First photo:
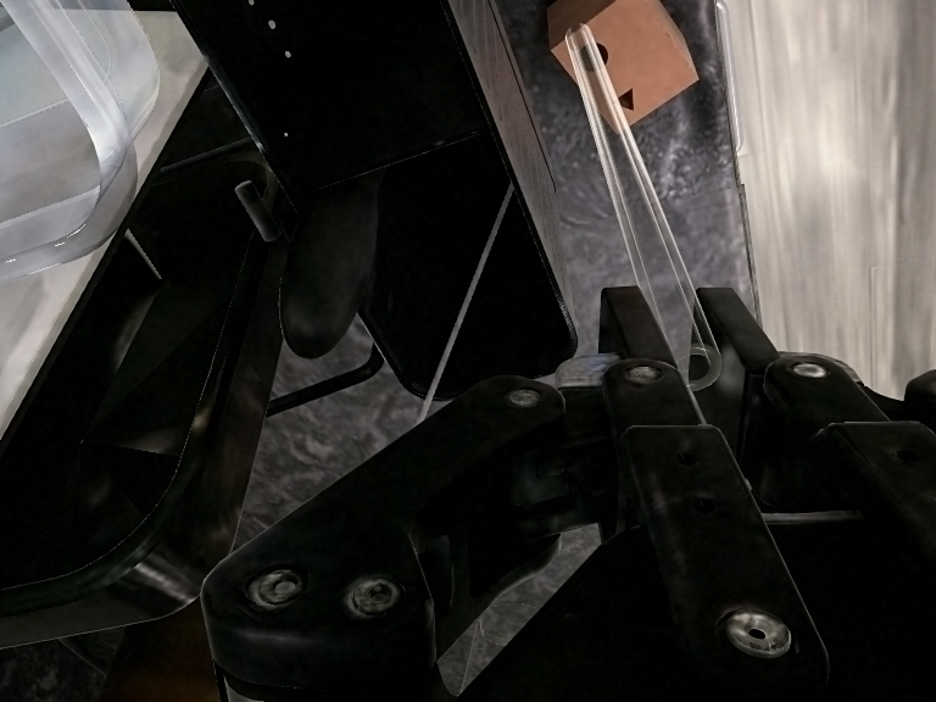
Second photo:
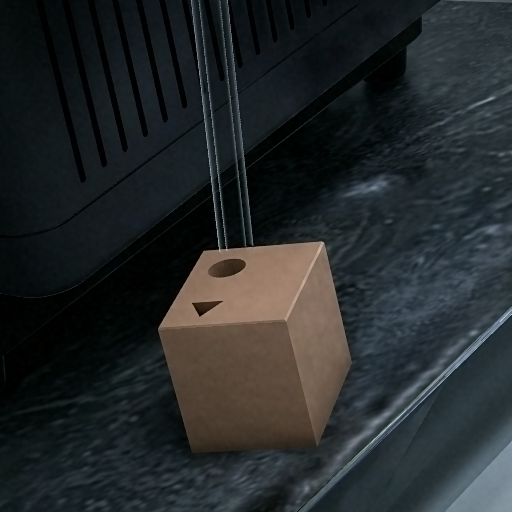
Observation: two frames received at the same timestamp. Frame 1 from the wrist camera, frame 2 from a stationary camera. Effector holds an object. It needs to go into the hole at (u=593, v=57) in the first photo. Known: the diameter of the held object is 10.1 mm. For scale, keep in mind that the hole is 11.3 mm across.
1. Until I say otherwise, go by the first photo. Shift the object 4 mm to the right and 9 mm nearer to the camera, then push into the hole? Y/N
No. That move goes the wrong way. Tilt the object's tail end 3° to the left and 7° further from the camera, pivoting on its leading end. Move the object 4 mm to the right and 9 mm further from the camera. Then guide it straight in.
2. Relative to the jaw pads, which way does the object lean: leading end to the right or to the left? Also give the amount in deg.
0°
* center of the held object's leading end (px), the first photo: (578, 37)
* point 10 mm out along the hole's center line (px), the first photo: (595, 68)
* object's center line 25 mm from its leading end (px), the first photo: (585, 57)
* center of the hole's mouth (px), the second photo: (226, 268)
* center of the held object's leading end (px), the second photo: (236, 249)
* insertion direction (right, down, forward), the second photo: [0.22, 0.88, 0.43]
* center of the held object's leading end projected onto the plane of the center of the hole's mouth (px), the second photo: (237, 251)
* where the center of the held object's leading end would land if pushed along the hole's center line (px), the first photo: (578, 36)
